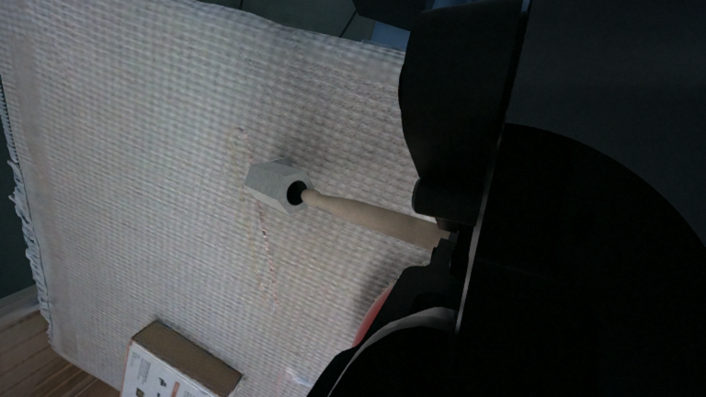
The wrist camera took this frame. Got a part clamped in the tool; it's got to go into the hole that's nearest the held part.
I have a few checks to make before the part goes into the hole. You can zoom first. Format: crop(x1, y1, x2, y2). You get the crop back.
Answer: crop(260, 150, 360, 250)
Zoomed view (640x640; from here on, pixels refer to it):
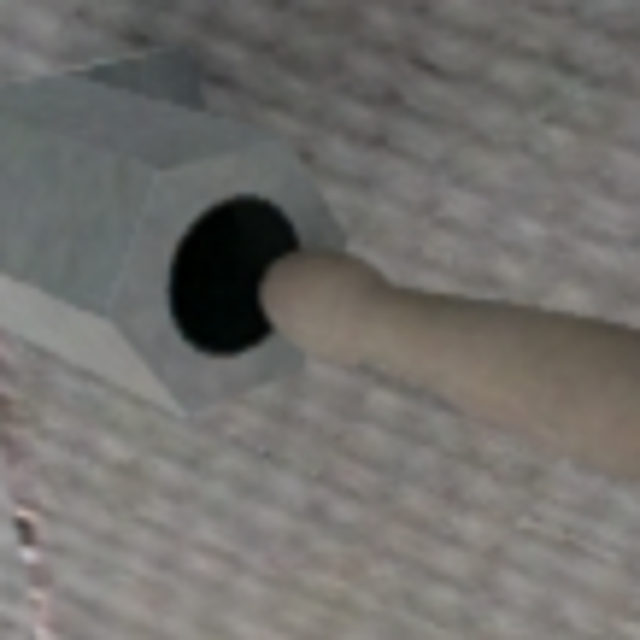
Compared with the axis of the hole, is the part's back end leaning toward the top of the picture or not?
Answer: Yes
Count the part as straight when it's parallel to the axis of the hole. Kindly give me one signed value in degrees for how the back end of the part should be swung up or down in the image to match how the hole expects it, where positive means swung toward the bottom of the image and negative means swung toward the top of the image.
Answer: +2°
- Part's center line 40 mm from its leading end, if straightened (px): (503, 371)
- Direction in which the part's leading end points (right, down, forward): [-0.78, -0.23, 0.58]
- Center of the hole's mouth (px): (237, 276)
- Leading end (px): (274, 284)
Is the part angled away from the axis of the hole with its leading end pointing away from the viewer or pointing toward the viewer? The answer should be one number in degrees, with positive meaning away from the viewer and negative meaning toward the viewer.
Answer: -1
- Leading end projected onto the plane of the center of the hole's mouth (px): (270, 283)
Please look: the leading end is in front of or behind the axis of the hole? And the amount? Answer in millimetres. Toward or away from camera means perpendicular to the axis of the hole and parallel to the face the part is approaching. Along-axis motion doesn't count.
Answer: Behind, 5.5 mm
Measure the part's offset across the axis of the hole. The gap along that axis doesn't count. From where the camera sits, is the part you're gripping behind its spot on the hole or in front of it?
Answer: Behind
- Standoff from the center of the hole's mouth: 0.8 mm
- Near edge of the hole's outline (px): (177, 254)
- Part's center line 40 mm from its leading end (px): (509, 362)
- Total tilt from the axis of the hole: 2°
